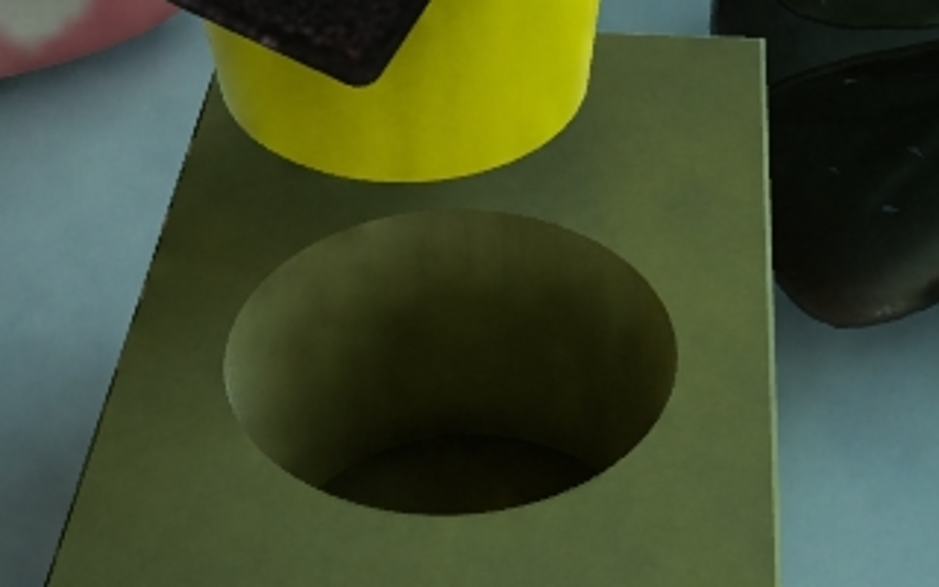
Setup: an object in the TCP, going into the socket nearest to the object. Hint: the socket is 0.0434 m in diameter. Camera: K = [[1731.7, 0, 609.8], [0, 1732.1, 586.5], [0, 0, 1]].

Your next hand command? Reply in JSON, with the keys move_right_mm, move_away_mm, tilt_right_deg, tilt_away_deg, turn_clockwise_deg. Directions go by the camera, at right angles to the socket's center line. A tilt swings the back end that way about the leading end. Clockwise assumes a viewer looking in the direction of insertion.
{"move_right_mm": 2.6, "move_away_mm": -26.9, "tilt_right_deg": -1, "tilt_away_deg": 0, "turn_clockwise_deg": 0}
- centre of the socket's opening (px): [452, 349]
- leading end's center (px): [405, 72]
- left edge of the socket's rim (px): [224, 363]
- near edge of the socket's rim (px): [465, 515]
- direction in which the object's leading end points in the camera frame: [-0.04, 0.64, 0.76]
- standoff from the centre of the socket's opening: 13 mm
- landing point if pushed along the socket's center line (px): [414, 180]
